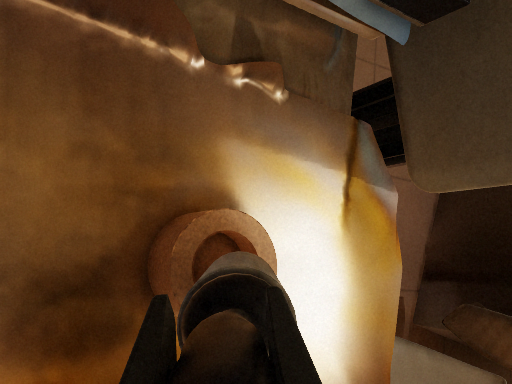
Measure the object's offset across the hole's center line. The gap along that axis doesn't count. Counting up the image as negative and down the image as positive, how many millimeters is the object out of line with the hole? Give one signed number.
+11 mm

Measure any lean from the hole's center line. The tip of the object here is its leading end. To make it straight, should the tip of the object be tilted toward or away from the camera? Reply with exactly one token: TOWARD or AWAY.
TOWARD

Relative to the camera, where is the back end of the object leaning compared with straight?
Toward the camera

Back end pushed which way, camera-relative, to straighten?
Away from the camera.

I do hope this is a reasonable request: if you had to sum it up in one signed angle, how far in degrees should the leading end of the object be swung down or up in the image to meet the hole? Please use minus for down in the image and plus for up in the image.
-7°

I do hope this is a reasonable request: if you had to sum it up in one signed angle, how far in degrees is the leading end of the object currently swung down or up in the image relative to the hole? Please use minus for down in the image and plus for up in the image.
+7°

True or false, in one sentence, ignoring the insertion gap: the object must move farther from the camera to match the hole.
False, it must not move farther from the camera.

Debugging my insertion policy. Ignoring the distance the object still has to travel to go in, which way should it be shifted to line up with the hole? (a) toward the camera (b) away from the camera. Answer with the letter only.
a
